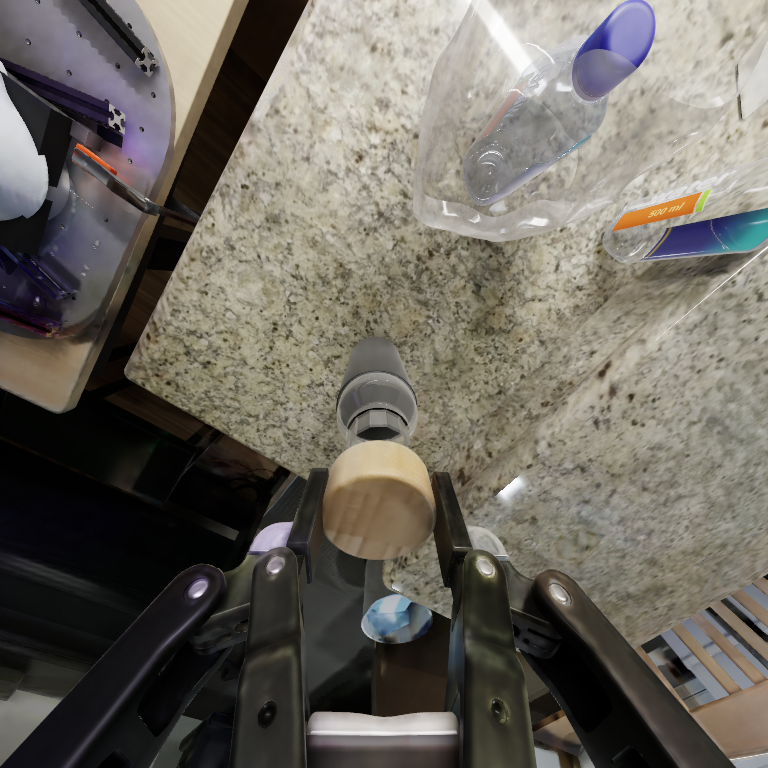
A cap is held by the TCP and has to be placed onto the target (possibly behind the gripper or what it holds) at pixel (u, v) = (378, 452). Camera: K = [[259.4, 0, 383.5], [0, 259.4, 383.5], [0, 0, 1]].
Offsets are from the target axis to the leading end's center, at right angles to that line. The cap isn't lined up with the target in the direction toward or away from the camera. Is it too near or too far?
Too near
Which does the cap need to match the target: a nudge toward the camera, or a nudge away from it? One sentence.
It needs a nudge away from the camera.
